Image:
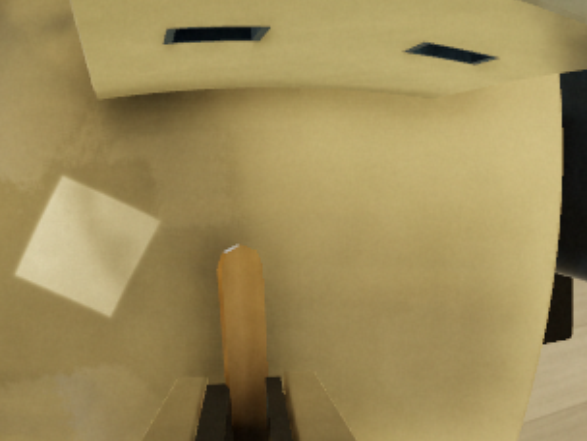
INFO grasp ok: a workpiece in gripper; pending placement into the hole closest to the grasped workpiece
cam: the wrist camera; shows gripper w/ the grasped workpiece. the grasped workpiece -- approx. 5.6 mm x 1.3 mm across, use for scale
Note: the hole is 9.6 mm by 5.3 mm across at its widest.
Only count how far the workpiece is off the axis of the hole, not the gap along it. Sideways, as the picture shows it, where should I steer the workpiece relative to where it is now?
Further left

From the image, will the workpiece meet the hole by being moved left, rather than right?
Yes

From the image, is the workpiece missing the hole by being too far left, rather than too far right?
No
